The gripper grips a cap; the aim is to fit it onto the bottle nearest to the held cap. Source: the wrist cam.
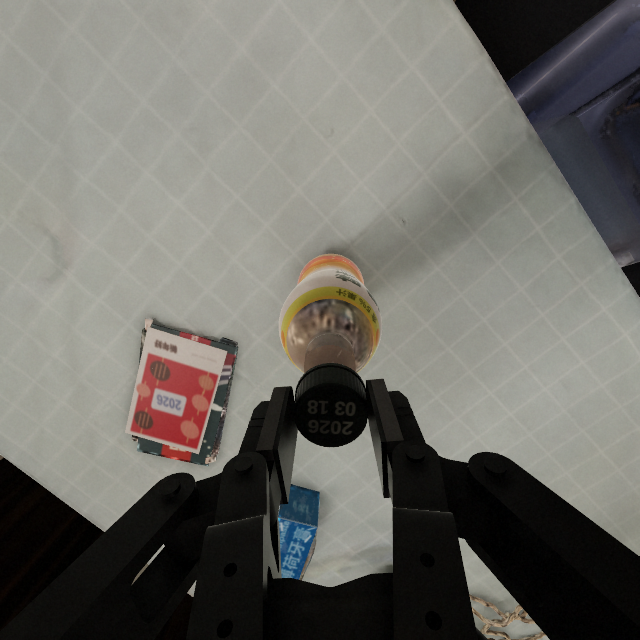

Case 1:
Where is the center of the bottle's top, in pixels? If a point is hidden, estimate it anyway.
(329,369)

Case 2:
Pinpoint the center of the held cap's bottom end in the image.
(330,394)

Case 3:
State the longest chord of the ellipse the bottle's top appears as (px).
52 px

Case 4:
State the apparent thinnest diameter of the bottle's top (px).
47 px

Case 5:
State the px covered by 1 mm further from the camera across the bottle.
1.9

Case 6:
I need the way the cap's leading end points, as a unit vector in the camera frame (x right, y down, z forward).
[0.03, -0.31, 0.95]

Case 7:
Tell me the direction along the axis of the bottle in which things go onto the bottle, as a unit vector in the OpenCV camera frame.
[0.03, -0.30, 0.95]

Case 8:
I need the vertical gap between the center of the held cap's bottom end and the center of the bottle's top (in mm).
18.5 mm

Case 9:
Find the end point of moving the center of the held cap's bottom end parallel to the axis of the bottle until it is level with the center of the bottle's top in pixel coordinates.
(330,375)

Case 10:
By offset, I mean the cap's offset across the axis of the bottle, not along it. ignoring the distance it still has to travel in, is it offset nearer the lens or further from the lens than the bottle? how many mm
further from the lens, 3.2 mm

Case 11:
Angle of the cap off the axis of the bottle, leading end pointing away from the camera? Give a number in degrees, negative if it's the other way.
-1

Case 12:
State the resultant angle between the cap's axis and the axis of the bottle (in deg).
1°
